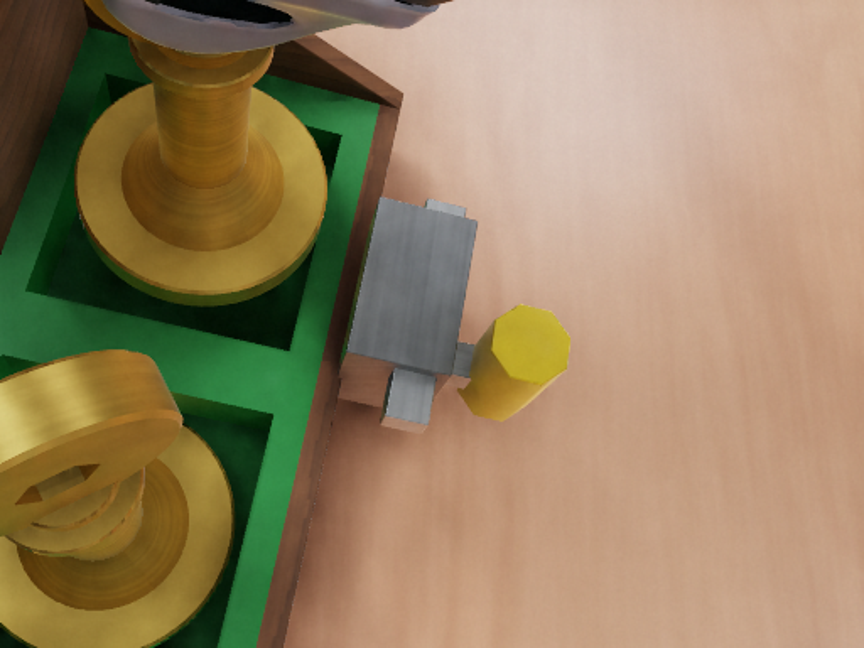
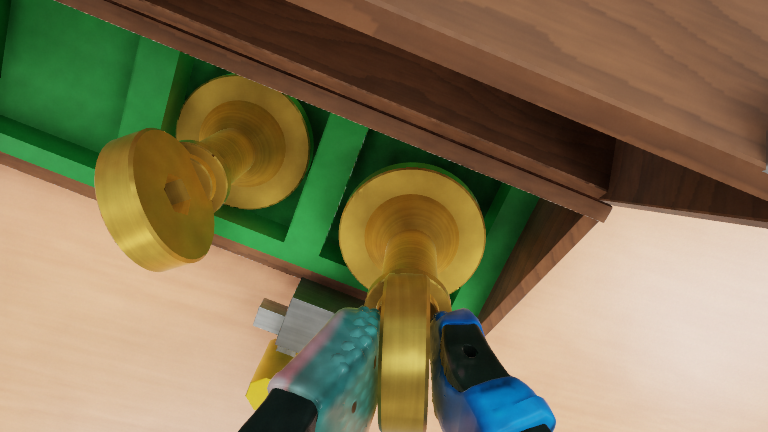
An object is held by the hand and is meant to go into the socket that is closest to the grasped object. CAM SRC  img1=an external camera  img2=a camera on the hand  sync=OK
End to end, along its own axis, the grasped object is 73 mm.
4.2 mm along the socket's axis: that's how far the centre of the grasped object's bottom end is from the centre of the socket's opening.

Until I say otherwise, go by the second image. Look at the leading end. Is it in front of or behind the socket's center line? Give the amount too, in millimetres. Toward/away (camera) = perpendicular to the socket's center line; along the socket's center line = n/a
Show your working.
The second image: leading end at (412, 230), socket at (413, 219)
The first image: leading end at (204, 196), socket at (194, 207)
Let g be the gap along the axis, d the offset away from the second image's camera, and s the offset to the right in the second image
s ≈ -0.1 mm
In the second image it looks 3.1 mm out along the axis: 0.34 g + 0.94 d = 3.1
In the first image it looks 1.8 mm out along the axis: 0.45 g + 0.02 d + 0.89 s = 1.8
Solving: g = 4.1 mm, d = 1.8 mm
Answer: 1.8 mm behind
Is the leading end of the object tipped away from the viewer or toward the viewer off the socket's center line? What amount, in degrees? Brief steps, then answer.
Leading end at (412, 230)
50 mm back along its center line: (406, 325)
If it were straight, that would be at (407, 321)
The difference has a component of 3.4 px away from the viewer
At about 4.48 px/mm, that's 3.4 / 4.48 = 0.8 mm
Its back end leans asin(0.8 / 50) = 1° that way, so its leading end points toward the viewer
Answer: 1° toward
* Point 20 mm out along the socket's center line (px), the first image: (189, 147)
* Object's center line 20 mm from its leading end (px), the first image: (203, 133)
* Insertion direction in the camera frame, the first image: [-0.20, 0.34, 0.92]
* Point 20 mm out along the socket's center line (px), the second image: (411, 246)
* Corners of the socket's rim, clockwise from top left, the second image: (369, 121), (515, 180), (451, 308), (317, 256)
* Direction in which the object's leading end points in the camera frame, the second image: [0.07, -0.34, 0.94]
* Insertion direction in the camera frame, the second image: [0.07, -0.33, 0.94]
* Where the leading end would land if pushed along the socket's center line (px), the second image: (412, 225)
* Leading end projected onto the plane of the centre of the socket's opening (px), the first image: (205, 207)
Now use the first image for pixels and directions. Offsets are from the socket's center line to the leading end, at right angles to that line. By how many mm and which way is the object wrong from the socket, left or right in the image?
1.8 mm right
